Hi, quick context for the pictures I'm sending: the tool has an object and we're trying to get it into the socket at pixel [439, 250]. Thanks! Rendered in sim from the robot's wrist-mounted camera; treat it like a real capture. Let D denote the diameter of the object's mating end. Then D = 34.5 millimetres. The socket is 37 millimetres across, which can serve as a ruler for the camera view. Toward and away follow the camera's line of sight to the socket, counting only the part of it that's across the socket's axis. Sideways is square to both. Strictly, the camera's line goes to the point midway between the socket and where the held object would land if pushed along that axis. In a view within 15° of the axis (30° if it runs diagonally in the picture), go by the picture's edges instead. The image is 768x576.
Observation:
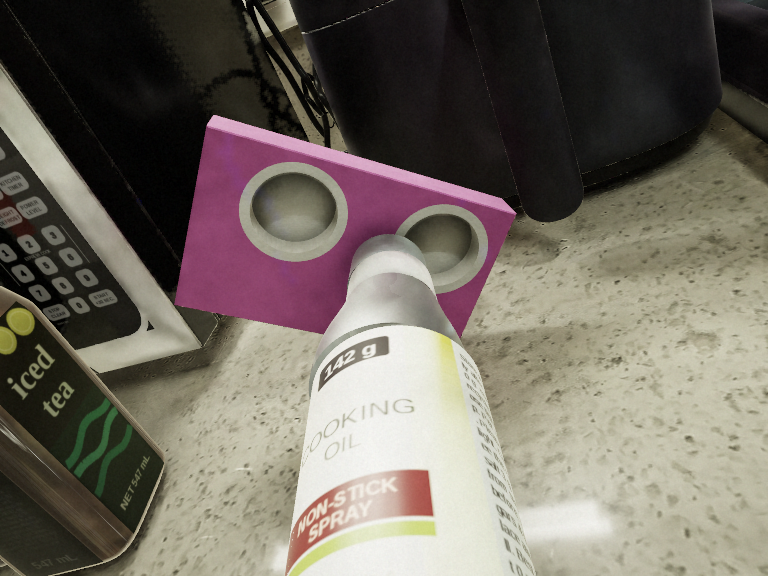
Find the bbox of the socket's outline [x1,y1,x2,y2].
[399, 213, 478, 285]
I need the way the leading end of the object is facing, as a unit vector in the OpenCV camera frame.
[-0.02, -0.48, 0.88]
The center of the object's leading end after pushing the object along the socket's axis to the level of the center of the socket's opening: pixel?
(387, 264)
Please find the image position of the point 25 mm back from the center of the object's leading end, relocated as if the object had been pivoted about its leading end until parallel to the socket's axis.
(396, 292)
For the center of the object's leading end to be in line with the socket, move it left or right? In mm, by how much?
24 mm right
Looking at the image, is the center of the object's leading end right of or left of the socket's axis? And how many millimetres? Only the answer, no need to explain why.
24 mm left
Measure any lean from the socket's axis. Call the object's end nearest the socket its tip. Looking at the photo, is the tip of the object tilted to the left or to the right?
To the right.
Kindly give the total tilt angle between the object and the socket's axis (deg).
7
